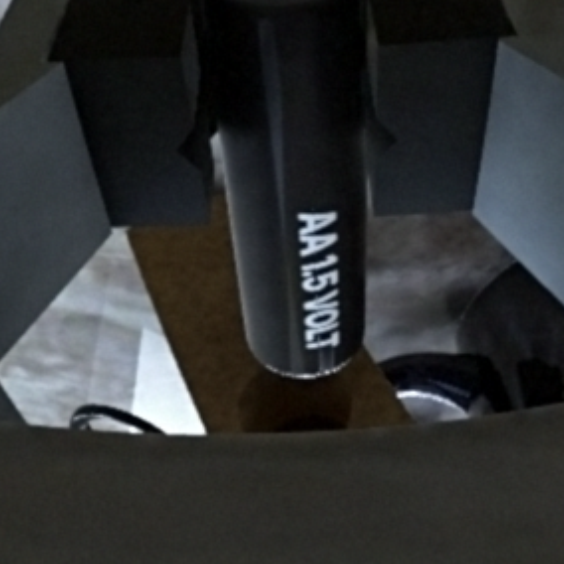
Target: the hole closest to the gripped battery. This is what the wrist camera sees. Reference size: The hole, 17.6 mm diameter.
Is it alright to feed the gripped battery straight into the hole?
Not yet. Tilt the gripped battery's tail end 5.6 deg to the left and 4.4 deg nearer to the camera, pivoting on its leading end. Shift the gripped battery 4.0 mm to the left and 5.7 mm further from the camera. Then guide it straight in.
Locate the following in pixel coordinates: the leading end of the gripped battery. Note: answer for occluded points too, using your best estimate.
(306, 334)
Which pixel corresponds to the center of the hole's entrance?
(294, 406)
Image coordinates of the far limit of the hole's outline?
(283, 361)
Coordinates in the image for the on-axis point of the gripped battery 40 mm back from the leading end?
(288, 62)
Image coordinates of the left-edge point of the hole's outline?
(238, 418)
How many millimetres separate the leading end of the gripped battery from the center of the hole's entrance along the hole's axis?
29.6 mm
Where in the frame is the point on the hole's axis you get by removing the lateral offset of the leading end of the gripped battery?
(265, 305)
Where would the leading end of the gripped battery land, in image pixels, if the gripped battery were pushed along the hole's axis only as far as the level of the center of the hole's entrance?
(328, 430)
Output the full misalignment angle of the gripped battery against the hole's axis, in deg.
7.1 deg
